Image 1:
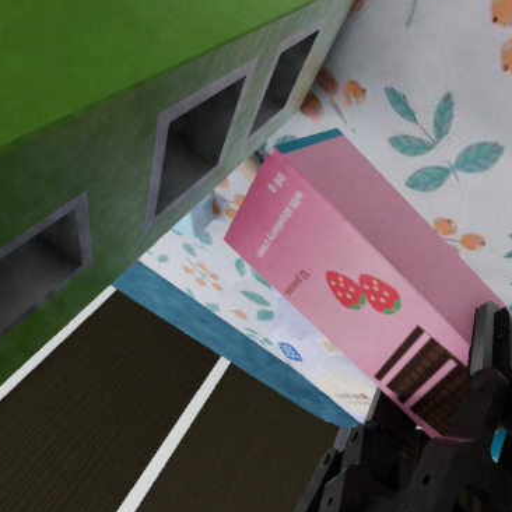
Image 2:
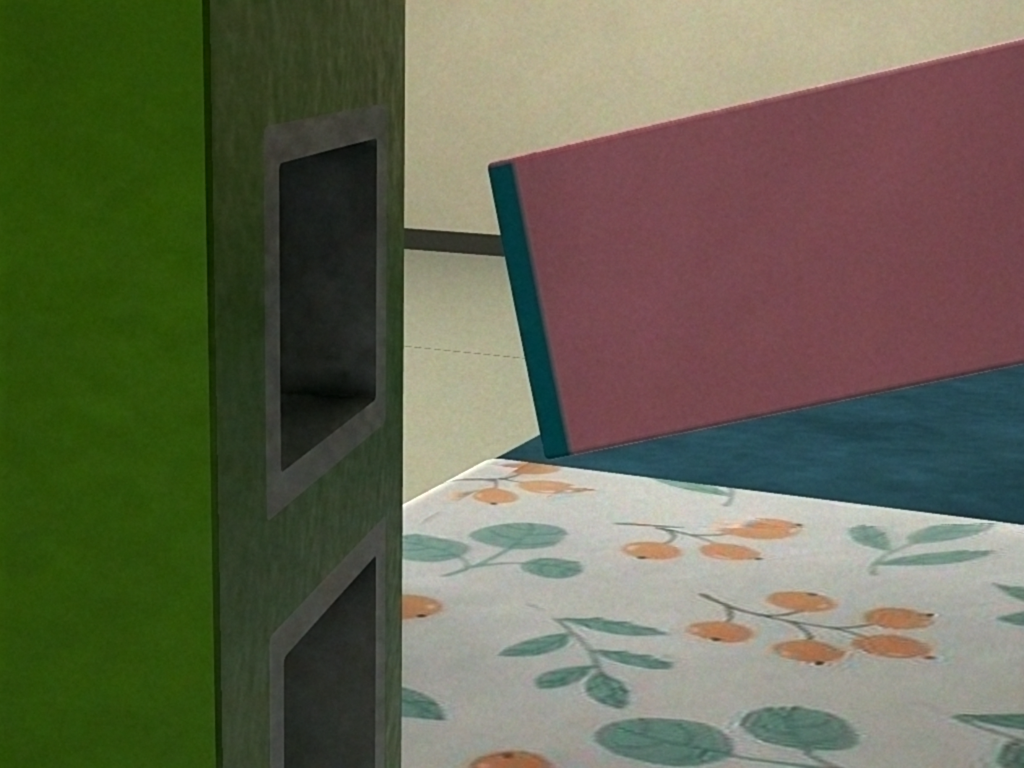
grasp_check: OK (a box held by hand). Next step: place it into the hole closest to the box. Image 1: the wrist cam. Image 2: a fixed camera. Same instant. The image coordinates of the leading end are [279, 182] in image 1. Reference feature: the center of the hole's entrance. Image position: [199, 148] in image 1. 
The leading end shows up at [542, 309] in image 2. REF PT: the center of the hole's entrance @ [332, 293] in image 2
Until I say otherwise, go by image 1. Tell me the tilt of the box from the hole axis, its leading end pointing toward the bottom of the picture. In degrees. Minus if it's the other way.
-9
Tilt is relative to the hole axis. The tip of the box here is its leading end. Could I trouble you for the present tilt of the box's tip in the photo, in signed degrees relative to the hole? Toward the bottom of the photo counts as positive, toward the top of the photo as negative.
-9°
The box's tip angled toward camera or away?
away
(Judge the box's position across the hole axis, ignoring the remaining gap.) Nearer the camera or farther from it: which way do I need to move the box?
Farther from it.
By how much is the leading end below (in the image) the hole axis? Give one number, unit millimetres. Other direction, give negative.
-8.4
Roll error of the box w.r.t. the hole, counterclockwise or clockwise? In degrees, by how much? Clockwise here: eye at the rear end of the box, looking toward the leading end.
Clockwise, 8°
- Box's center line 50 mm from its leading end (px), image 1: [364, 267]
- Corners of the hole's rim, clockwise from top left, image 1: [169, 122], [247, 74], [217, 164], [154, 218]
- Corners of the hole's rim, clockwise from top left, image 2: [278, 161], [376, 138], [376, 399], [280, 473]
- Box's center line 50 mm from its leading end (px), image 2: [853, 242]
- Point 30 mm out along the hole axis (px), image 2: [519, 302]
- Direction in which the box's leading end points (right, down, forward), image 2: [-0.96, 0.20, 0.19]
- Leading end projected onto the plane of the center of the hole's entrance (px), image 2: [349, 300]
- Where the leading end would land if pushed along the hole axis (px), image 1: [207, 128]
